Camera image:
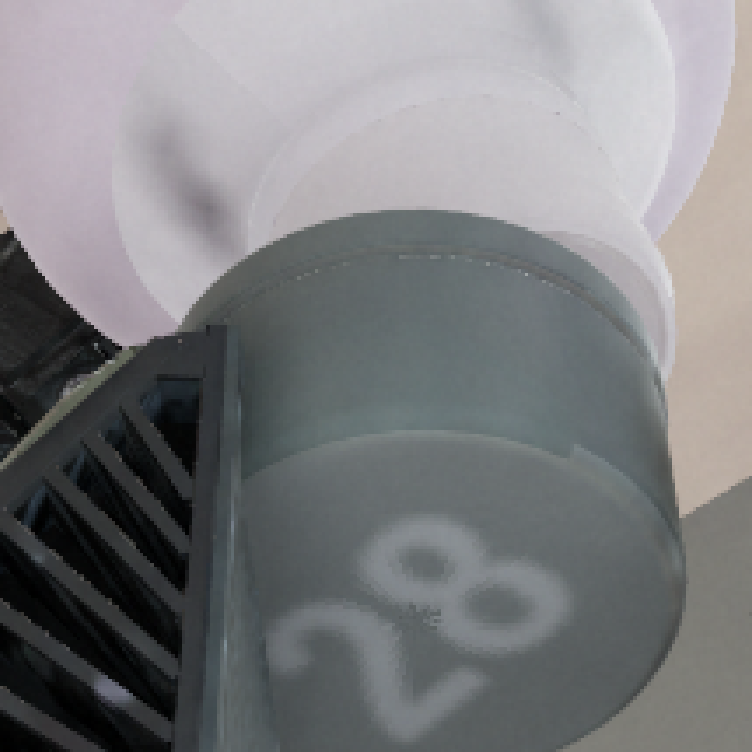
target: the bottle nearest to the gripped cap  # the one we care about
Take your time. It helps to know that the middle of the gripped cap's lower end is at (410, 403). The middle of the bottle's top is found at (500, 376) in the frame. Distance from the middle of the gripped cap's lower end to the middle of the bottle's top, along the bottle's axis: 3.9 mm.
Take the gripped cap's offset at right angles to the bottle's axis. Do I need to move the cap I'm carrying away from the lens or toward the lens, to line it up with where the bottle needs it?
I need to move it away from the lens.
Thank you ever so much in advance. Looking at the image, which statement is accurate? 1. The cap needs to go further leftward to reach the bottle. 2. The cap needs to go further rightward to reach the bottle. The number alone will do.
2
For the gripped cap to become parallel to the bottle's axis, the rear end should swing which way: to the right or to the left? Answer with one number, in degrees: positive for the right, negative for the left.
12
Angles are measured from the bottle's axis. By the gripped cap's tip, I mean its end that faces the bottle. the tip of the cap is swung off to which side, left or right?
right
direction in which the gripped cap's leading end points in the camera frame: [-0.03, -0.57, 0.82]
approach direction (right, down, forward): [-0.25, -0.54, 0.80]
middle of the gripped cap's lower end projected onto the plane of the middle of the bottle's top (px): (395, 363)
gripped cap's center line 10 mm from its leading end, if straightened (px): (453, 518)
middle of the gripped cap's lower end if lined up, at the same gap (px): (517, 416)
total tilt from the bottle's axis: 13°
